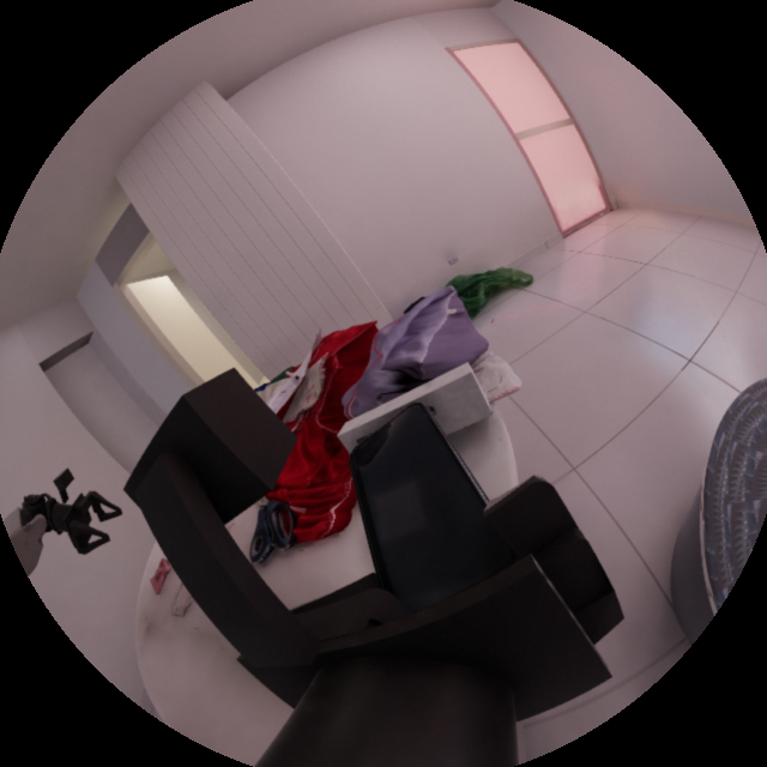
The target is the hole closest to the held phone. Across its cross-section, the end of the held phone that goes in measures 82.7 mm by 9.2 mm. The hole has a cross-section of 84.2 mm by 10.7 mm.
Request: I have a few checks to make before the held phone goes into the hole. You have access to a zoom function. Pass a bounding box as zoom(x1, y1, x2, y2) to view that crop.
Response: zoom(130, 320, 510, 700)
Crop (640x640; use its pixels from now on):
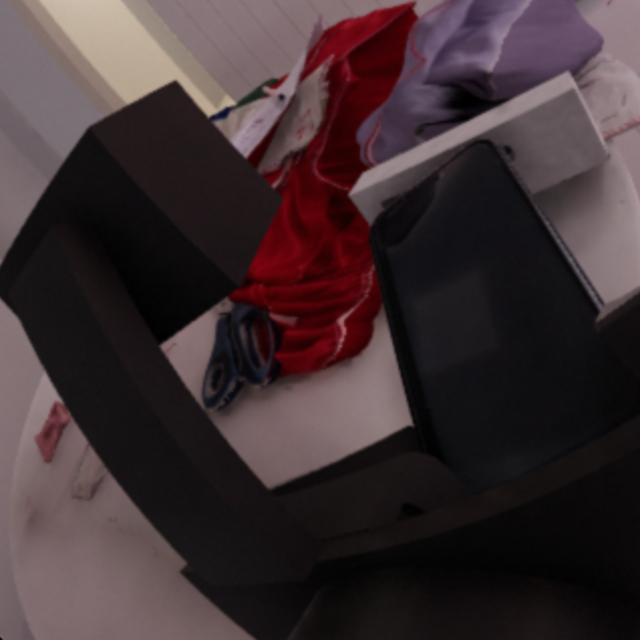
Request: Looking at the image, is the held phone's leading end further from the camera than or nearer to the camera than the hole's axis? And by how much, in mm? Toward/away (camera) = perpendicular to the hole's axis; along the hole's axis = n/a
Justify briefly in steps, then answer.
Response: Leading end at (427, 181), hole at (445, 183)
Gap along the axis ≈ 13.2 mm
Pushed straight in, it lands at (432, 169)
Its miss has a component of 8.7 px nearer to the camera
Scale that way ≈ 1.58 px/mm
Offset = 8.7 / 1.58 = 5.5 mm
=> nearer, 5.5 mm
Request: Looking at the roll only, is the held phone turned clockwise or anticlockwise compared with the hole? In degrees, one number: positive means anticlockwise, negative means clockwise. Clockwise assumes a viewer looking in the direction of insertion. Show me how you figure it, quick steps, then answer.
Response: Across its leading end, its midline runs from (381, 216) to (476, 143)
Matched to the hole, that would run from (378, 212) to (479, 147)
So it's rolled about 6° anticlockwise
=> +6
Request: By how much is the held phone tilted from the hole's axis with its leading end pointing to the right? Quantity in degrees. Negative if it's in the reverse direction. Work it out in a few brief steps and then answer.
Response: Leading end at (427, 181)
50 mm back along its center line: (455, 248)
If it were straight, that would be at (406, 236)
The difference has a component of 49.7 px to the right
At about 2.3 px/mm, that's 49.7 / 2.3 = 21.6 mm
Its rear end leans asin(21.6 / 50) = 26° that way, so its leading end points to the left
=> -26
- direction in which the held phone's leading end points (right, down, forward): [-0.24, -0.47, 0.85]
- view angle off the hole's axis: 31°
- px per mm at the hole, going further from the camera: 1.6
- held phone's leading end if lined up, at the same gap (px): (441, 195)
